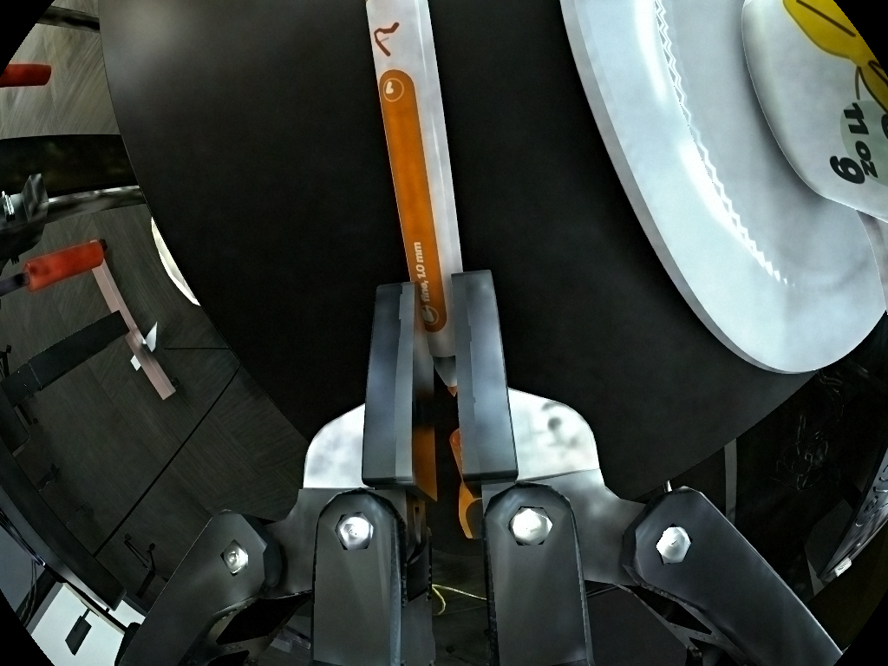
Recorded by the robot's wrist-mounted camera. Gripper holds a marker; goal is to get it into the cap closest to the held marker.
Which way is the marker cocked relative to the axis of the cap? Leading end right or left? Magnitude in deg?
5 degrees left

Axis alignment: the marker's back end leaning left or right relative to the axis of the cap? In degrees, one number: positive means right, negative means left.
5

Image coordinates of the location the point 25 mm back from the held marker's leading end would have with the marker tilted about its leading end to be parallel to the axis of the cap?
x=427, y=301

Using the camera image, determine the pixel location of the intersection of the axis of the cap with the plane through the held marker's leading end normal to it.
x=454, y=388

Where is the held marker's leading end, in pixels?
x=454, y=397

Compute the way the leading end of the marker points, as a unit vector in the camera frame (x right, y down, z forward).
[0.13, 0.84, 0.52]

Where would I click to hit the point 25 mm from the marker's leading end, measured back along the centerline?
x=441, y=307

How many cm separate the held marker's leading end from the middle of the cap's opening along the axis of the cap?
1.6 cm

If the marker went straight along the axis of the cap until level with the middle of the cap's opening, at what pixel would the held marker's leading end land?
x=468, y=445

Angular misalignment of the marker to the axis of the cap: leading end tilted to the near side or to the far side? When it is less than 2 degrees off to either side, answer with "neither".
far side

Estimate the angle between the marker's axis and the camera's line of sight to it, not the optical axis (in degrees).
48

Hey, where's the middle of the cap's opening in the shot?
x=467, y=435

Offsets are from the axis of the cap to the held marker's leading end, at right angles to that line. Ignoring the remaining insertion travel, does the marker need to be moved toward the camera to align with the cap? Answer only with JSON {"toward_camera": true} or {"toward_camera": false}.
{"toward_camera": false}

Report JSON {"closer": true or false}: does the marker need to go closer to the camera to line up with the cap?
{"closer": false}
